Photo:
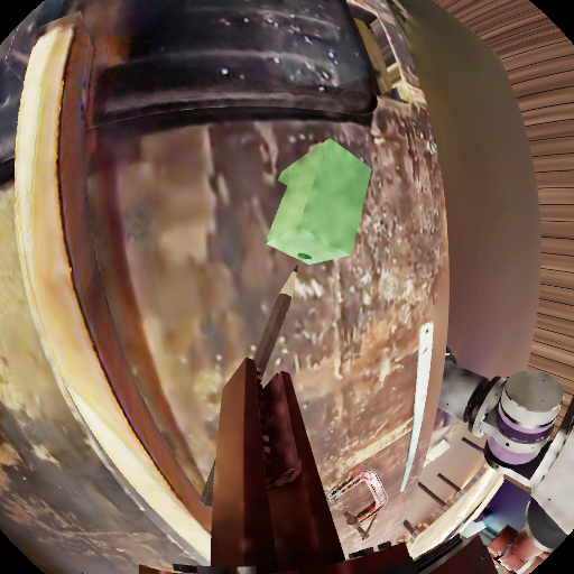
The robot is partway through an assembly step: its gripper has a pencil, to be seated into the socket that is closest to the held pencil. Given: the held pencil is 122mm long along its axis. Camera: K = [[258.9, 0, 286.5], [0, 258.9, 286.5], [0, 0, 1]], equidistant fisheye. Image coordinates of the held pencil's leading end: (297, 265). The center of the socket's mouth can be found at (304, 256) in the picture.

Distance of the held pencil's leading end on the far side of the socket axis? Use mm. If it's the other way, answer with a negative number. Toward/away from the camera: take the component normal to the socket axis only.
-2.0
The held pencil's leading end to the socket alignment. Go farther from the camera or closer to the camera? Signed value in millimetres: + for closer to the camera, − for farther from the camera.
-2.0
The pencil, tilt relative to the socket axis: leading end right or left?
Right
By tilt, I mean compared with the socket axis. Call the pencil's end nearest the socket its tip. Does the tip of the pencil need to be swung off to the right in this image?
No.
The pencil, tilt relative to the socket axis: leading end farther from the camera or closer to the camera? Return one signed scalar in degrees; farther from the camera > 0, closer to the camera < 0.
+6
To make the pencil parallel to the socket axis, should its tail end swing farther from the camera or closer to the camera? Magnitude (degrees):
Farther, 6°
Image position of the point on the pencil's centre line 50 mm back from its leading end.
(258, 366)
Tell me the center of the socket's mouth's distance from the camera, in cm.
12.6 cm
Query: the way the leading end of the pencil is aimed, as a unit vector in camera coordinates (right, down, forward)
[0.34, -0.89, 0.30]
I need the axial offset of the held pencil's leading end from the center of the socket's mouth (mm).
6.0 mm
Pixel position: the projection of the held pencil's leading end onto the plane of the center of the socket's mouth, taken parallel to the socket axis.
(301, 253)
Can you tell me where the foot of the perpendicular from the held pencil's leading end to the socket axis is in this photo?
(300, 267)
